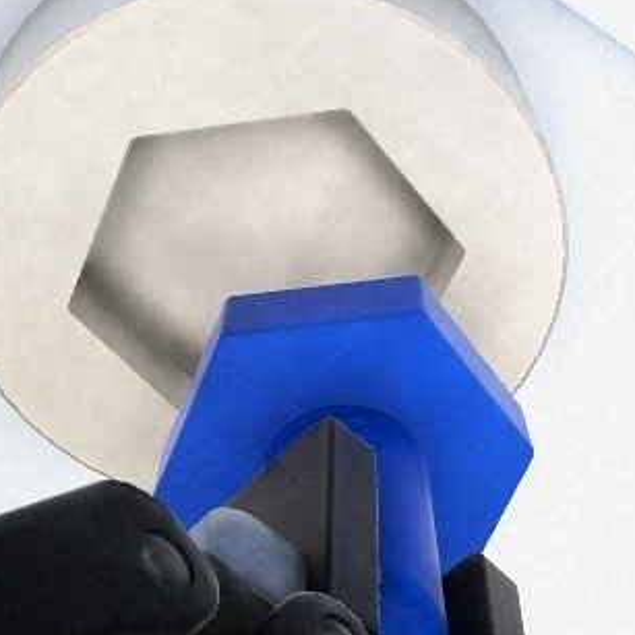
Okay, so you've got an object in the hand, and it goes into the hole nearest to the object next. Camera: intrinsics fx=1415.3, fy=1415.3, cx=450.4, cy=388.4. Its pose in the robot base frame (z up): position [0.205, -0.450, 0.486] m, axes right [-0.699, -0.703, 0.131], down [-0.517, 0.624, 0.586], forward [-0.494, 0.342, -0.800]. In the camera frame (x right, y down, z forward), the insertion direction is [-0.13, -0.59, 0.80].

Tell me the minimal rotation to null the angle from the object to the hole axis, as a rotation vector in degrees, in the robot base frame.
[-5, -10, 0]

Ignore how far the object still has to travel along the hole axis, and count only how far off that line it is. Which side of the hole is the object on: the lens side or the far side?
the far side

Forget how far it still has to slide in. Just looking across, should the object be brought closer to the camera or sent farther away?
closer

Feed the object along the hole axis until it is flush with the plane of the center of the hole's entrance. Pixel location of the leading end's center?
(335, 365)

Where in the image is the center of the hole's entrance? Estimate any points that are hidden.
(268, 280)

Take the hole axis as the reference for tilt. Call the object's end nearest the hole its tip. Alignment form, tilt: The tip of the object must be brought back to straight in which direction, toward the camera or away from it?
The tip must be brought back 11° toward the camera.

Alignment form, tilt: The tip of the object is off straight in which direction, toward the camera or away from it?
The tip is off straight by 11° away from the camera.

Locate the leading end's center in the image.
(343, 430)

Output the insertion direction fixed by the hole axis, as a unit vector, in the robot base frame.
[0.00, 0.00, -1.00]

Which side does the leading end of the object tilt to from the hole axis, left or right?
Right

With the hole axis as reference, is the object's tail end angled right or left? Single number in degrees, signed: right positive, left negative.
-3

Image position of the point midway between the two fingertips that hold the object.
(365, 550)

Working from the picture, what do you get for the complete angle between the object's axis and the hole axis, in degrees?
11
